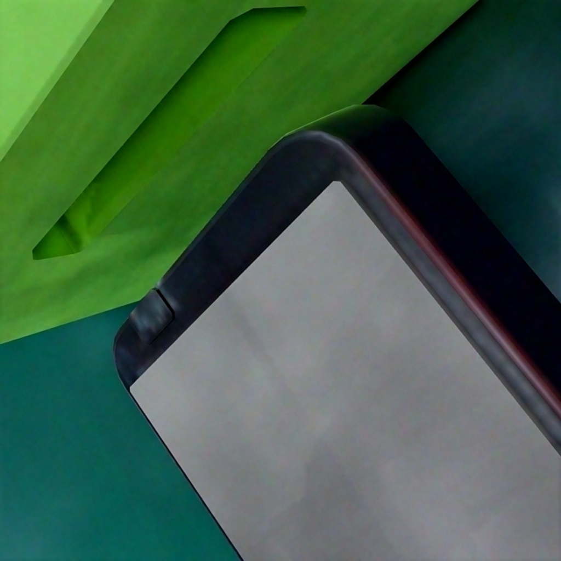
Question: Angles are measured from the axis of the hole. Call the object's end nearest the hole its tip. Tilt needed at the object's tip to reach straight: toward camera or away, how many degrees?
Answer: Toward, 2°

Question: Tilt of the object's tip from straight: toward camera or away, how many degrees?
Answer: Away, 2°

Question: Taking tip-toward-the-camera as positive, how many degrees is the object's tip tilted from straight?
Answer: -2 degrees

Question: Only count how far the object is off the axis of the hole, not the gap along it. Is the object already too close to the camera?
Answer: Yes

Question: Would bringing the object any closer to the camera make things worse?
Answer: Yes

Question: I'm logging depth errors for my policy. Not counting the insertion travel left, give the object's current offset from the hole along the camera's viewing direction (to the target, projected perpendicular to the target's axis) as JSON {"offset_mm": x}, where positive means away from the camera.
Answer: {"offset_mm": -5.9}

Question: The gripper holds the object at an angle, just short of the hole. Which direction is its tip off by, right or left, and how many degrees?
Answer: Left, 3 degrees
